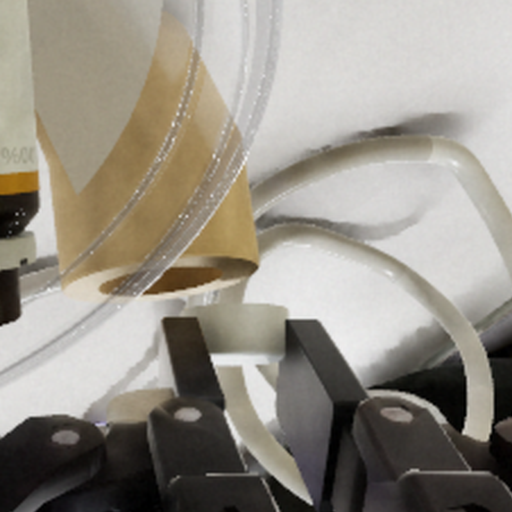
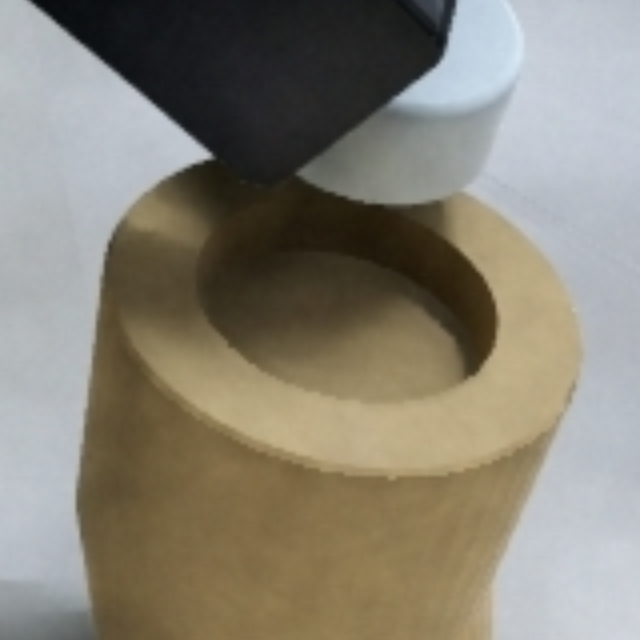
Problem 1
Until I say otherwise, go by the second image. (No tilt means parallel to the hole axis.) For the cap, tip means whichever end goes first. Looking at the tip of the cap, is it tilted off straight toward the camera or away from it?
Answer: Away

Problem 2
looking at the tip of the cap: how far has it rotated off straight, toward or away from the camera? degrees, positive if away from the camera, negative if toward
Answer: +7°

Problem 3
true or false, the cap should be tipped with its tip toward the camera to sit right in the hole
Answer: true

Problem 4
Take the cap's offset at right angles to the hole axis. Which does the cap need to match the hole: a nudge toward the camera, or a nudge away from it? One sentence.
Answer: It needs a nudge toward the camera.

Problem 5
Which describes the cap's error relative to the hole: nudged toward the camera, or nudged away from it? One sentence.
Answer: It's nudged away from the camera.
